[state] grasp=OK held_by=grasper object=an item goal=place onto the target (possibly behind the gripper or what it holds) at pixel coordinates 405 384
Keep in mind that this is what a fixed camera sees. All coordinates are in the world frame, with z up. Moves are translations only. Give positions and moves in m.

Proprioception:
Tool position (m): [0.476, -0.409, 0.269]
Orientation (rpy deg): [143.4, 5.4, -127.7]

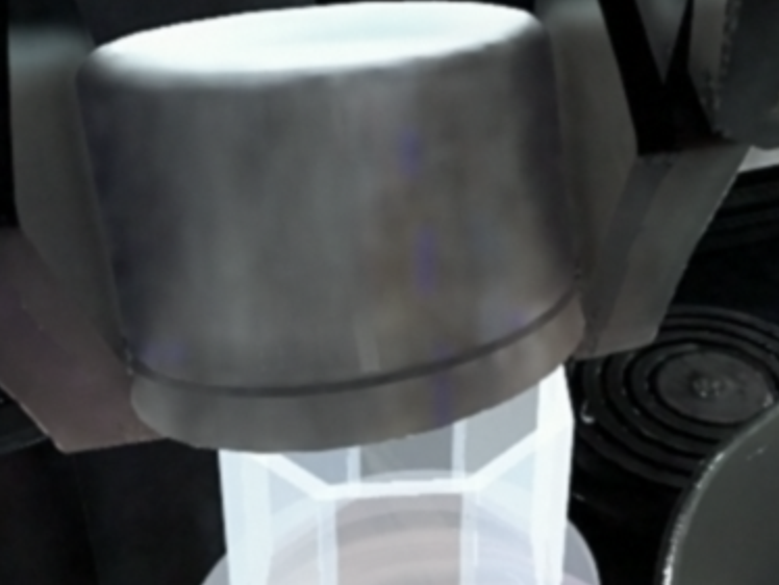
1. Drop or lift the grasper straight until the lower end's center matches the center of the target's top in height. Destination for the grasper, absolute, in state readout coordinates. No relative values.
[0.476, -0.409, 0.265]
